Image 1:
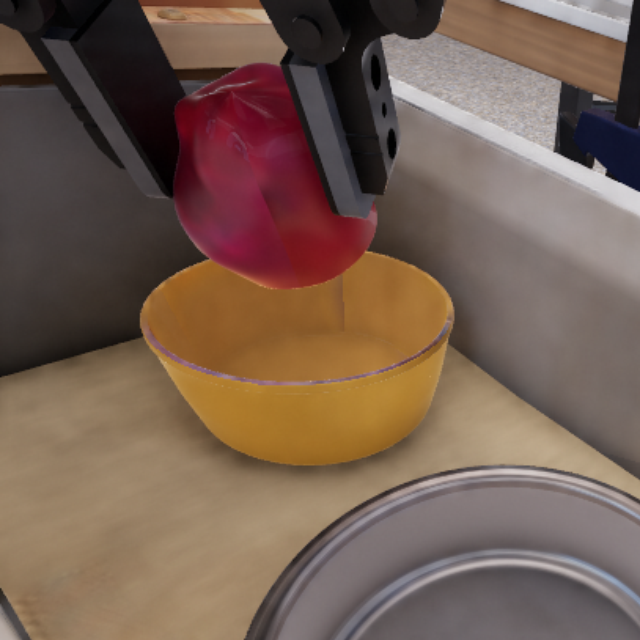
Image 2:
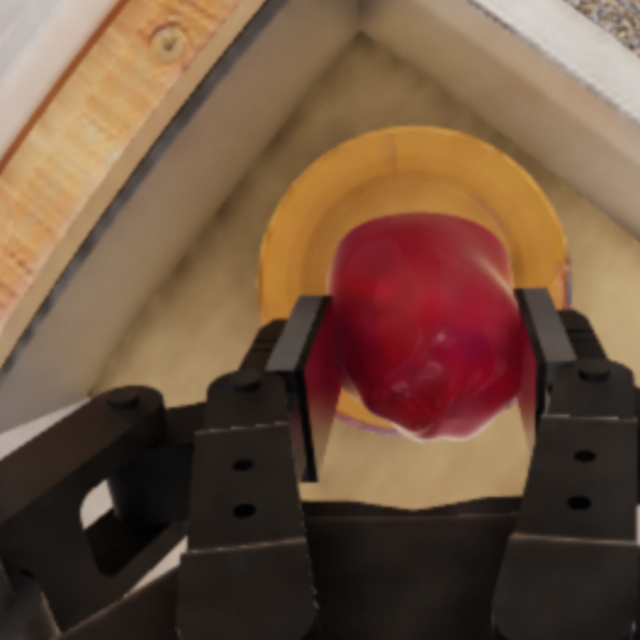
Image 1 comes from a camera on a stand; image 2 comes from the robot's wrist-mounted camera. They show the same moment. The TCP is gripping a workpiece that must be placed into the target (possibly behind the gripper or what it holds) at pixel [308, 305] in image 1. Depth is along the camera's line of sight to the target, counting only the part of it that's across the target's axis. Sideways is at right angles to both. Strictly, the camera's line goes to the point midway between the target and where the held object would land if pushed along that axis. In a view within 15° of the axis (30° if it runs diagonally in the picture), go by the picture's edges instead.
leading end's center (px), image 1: (292, 219)
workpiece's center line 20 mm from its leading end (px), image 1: (270, 166)
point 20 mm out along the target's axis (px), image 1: (299, 239)
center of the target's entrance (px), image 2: (415, 282)
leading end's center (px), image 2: (417, 288)
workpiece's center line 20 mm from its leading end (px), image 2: (430, 340)
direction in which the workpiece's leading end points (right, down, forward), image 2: [-0.15, -0.46, 0.88]
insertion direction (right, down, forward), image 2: [-0.06, 0.08, 1.00]
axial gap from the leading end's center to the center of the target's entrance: 26.0 mm
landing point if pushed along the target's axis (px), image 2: (413, 287)
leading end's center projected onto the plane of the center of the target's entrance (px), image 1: (304, 307)

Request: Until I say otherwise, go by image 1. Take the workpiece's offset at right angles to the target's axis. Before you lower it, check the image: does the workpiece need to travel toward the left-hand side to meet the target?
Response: No

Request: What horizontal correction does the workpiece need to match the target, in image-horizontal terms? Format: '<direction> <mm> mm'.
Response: right 1.0 mm

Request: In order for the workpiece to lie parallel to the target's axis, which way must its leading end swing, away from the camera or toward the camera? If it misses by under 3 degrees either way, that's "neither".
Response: toward

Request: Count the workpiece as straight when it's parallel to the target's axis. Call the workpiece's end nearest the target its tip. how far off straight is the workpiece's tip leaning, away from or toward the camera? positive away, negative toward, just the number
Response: +31°

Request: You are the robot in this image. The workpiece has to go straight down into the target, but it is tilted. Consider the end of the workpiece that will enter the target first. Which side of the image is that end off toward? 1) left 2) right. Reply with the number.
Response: 2

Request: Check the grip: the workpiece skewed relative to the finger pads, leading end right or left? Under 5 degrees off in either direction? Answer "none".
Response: left
